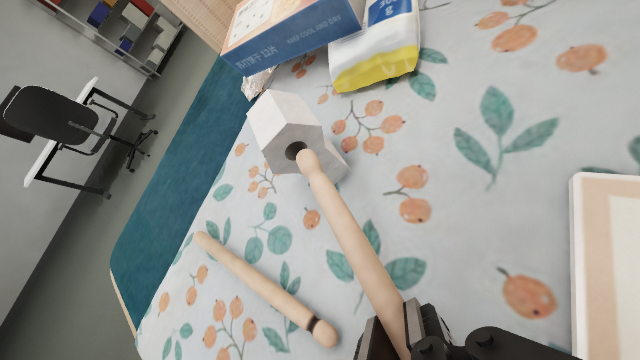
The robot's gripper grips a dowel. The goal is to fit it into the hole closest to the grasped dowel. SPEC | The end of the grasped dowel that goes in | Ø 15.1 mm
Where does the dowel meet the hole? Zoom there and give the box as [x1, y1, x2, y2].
[260, 100, 370, 210]
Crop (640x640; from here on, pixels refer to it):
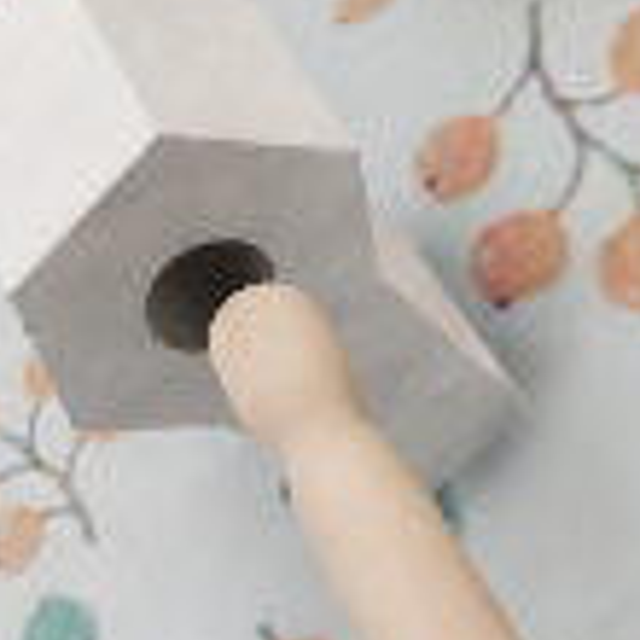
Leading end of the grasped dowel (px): [244, 297]
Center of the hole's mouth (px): [211, 297]
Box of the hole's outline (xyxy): [143, 239, 277, 352]
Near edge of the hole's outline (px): [184, 251]
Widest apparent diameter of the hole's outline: 141 px
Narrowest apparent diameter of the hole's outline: 103 px
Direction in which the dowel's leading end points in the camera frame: [-0.46, -0.81, 0.37]
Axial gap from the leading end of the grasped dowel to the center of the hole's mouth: 10.6 mm
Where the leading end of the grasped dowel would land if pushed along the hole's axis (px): [215, 247]
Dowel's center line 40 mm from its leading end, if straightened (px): [378, 529]
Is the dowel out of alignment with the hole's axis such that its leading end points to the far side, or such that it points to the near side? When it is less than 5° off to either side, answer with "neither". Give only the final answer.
Near side
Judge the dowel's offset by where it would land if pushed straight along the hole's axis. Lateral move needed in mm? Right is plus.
-3.7 mm
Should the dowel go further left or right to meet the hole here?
left
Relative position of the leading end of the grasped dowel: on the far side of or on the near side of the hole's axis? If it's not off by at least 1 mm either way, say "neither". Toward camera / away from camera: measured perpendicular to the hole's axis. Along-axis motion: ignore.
Near side
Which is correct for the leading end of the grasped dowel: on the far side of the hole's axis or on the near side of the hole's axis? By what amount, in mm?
Near side, 7.5 mm
